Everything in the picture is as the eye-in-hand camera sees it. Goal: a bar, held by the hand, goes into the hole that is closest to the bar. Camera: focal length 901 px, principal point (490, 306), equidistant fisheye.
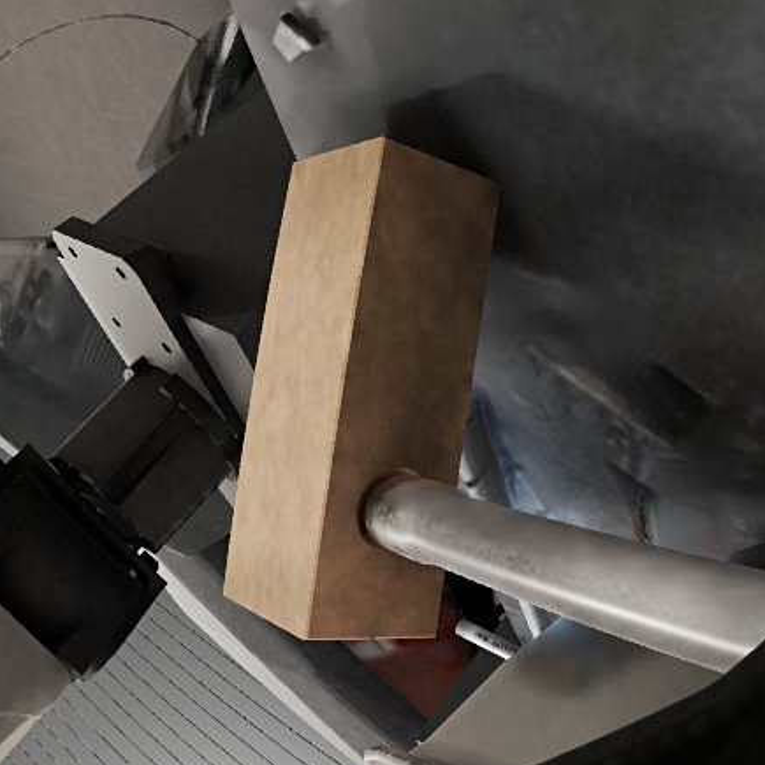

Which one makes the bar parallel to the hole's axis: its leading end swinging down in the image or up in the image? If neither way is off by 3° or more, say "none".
none
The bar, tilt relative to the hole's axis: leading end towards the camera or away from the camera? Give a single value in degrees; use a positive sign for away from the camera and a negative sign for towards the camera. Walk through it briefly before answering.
Leading end at (400, 510)
50 mm back along its center line: (576, 567)
If it were straight, that would be at (619, 563)
The difference has a component of 37.0 px towards the camera
At about 4.68 px/mm, that's 37.0 / 4.68 = 7.9 mm
Its back end leans asin(7.9 / 50) = 9° that way, so its leading end points away from the camera
=> 9
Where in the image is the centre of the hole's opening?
(393, 508)
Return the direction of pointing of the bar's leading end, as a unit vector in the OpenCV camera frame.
[-0.54, 0.04, 0.84]
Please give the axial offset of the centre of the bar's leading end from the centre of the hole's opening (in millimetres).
2.1
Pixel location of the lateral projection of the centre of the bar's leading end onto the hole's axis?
(400, 510)
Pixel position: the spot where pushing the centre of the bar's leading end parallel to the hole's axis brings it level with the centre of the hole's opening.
(393, 508)
